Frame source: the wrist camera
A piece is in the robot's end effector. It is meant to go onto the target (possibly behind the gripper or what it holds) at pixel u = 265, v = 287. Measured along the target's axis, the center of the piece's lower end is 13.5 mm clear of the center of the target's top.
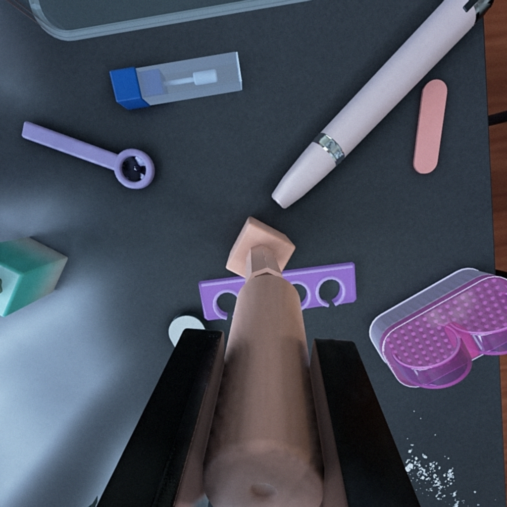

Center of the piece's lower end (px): (268, 303)
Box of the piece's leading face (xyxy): [236, 274, 300, 330]
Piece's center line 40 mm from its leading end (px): (264, 439)
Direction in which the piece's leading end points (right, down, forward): [0.06, -0.35, 0.93]
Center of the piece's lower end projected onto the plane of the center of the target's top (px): (265, 288)
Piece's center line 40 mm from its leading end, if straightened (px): (286, 409)

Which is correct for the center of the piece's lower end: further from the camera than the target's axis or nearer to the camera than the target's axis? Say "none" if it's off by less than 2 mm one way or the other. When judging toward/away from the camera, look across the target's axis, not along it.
none

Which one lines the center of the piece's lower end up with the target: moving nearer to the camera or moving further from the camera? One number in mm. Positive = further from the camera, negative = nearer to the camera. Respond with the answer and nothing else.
0

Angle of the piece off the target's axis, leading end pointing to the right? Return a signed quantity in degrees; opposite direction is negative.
6

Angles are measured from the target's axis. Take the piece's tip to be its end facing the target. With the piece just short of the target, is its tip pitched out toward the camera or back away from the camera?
Out toward the camera

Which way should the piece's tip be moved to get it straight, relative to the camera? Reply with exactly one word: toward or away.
away
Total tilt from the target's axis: 9°
